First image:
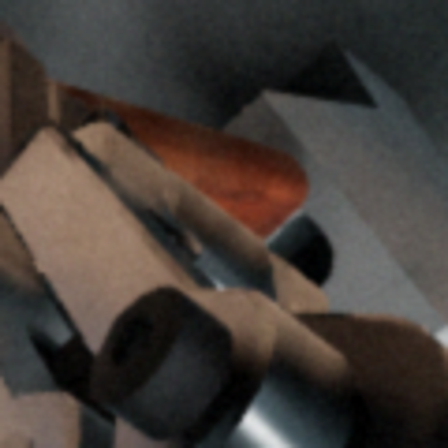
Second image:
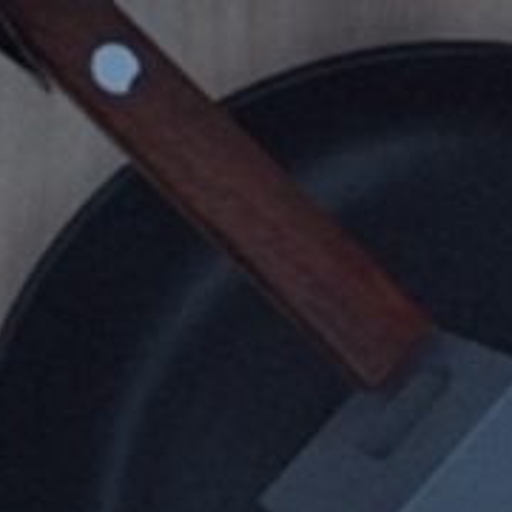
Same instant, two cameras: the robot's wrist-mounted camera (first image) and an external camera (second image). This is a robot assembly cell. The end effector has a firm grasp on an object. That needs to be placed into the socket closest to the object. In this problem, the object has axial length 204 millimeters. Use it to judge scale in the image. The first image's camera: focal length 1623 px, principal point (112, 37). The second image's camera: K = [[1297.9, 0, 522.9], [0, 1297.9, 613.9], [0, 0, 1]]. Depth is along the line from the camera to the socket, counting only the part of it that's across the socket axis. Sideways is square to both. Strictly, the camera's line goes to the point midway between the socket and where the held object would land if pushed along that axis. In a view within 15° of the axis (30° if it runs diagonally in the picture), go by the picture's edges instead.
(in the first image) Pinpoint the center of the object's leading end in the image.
(262, 201)
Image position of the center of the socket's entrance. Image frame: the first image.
(271, 269)
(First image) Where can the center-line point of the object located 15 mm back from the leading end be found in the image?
(215, 189)
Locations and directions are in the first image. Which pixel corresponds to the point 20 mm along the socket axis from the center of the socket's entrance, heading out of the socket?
(219, 275)
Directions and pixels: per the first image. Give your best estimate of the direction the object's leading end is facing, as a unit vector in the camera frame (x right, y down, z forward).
[0.52, 0.20, 0.83]
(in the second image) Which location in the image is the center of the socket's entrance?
(405, 410)
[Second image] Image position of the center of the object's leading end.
(399, 359)
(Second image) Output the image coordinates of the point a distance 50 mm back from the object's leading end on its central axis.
(172, 131)
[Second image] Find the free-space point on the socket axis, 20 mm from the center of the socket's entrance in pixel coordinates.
(323, 328)
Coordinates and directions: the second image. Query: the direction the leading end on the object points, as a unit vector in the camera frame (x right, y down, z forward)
[0.66, 0.62, 0.44]
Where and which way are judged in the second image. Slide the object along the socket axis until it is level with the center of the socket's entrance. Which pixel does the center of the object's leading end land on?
(413, 373)
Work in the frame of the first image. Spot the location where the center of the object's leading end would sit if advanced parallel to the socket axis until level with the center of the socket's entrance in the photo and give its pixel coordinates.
(271, 201)
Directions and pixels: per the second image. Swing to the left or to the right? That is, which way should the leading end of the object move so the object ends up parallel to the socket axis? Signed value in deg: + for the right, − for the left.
-1
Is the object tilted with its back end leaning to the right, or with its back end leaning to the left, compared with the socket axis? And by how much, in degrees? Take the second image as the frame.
left, 1°
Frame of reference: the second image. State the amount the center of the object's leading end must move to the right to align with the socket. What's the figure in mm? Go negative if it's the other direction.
-5
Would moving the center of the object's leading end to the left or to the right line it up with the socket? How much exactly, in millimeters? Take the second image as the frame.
left, 5 mm
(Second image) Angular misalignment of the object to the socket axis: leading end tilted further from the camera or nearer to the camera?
nearer
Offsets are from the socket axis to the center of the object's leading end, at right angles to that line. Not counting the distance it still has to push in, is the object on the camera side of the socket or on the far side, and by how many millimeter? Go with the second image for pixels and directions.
On the far side, 9 mm.
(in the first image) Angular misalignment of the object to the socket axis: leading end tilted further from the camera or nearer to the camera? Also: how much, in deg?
nearer, 5°
